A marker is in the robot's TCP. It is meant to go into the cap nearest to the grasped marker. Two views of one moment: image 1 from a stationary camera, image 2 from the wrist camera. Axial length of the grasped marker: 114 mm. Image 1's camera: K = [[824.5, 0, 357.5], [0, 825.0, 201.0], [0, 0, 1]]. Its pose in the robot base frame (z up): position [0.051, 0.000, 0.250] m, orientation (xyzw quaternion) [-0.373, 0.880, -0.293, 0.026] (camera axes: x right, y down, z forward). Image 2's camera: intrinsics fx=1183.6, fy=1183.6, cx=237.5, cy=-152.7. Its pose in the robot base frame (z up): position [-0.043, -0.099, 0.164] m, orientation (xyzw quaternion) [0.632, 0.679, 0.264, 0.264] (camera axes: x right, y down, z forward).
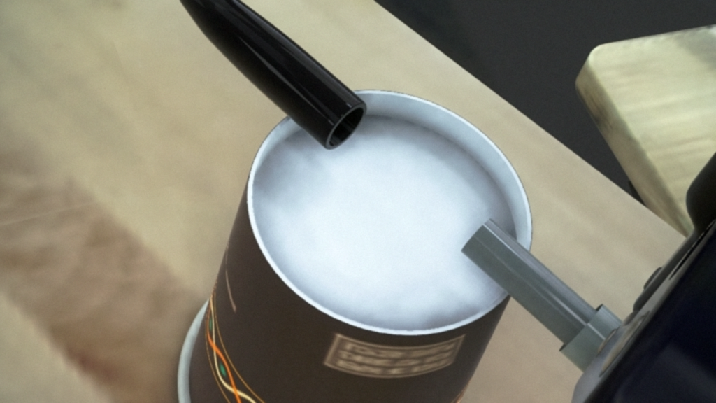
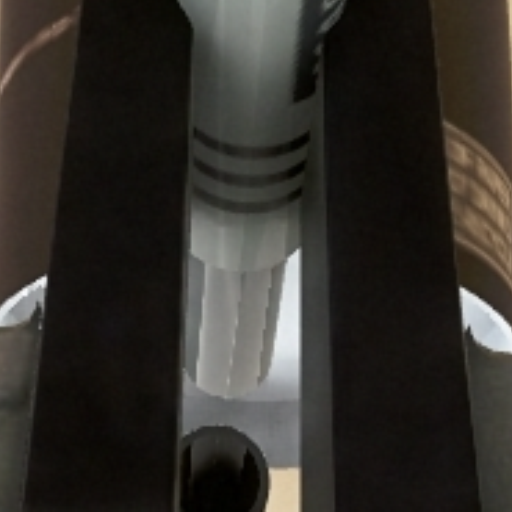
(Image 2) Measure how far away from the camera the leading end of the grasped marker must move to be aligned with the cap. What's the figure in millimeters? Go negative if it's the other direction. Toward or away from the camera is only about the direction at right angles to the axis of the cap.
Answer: 0

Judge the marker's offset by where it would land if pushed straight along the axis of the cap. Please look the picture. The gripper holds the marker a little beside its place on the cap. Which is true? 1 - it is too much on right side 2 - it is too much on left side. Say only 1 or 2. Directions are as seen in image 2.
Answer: 2

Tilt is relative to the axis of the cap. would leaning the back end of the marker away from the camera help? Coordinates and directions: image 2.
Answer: no

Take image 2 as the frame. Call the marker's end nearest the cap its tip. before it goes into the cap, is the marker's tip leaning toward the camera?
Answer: yes
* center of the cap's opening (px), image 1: [346, 126]
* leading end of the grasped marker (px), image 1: [475, 235]
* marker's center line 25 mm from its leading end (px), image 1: [573, 321]
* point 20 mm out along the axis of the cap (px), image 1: [416, 188]
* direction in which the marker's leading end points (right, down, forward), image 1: [-0.72, -0.66, 0.22]
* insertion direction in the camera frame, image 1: [-0.72, -0.65, 0.25]
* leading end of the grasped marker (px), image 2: [227, 352]
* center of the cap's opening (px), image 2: [216, 479]
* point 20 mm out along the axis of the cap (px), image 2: [225, 412]
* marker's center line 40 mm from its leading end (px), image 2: [249, 106]
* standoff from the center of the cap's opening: 35 mm
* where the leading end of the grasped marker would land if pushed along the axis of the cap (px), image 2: [210, 481]
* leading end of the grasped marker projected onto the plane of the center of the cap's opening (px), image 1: [349, 124]

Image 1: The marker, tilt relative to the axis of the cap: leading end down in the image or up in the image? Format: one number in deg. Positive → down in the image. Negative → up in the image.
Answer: 0
